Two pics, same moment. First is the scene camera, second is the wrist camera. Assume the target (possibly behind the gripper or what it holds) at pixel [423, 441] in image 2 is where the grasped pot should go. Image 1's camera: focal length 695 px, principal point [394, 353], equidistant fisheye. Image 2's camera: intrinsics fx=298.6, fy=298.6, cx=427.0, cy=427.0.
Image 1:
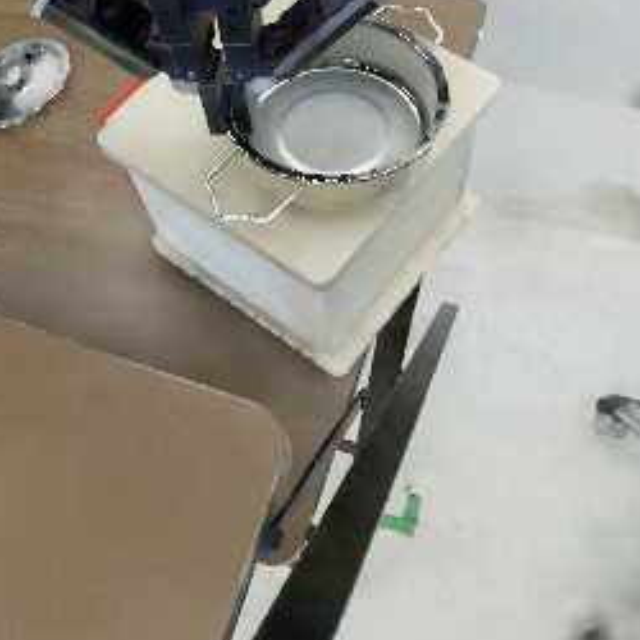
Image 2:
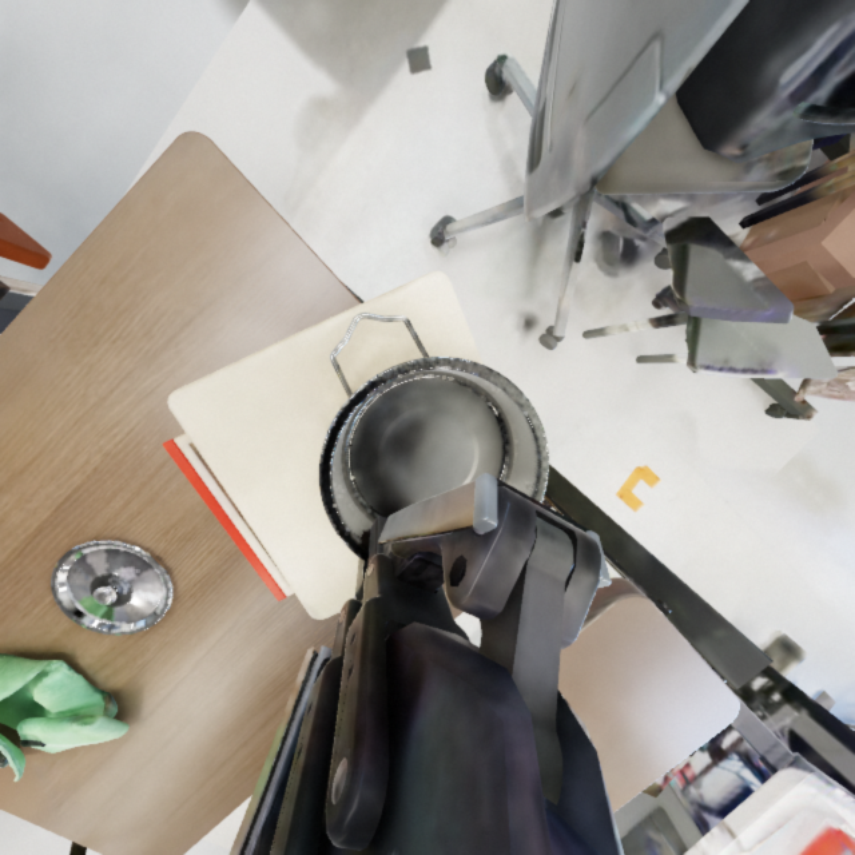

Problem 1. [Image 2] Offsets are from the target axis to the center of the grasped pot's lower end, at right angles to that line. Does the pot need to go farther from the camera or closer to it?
Closer to the camera, by 7.7 mm.

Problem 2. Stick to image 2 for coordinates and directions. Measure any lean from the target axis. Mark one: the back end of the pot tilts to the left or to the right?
right

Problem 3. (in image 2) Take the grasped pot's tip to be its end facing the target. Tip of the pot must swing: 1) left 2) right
2

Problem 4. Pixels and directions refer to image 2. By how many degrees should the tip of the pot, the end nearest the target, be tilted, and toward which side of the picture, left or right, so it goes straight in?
3° to the right
